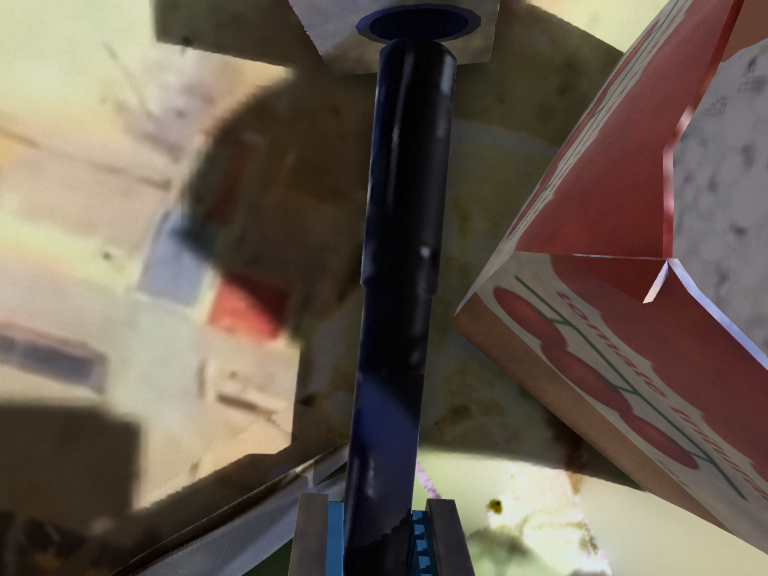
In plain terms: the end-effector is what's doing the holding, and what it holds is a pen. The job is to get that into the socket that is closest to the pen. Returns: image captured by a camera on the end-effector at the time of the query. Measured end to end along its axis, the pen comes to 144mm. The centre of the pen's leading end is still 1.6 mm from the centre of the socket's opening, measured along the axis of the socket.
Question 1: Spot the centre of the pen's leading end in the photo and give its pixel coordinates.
(418, 46)

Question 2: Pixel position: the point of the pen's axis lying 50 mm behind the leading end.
(396, 284)

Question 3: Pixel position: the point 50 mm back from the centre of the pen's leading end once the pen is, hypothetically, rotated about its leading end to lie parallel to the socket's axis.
(431, 284)

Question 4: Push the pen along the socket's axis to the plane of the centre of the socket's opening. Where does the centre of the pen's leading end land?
(418, 39)

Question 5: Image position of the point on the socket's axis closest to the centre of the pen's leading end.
(419, 33)

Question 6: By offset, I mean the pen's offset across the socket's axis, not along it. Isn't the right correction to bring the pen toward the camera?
Yes

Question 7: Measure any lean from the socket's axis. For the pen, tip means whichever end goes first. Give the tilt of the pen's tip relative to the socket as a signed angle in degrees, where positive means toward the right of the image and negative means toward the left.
+8°

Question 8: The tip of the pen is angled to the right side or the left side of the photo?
It is angled to the right side.

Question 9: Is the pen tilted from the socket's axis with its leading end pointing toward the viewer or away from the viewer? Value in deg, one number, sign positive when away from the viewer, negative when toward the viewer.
+1
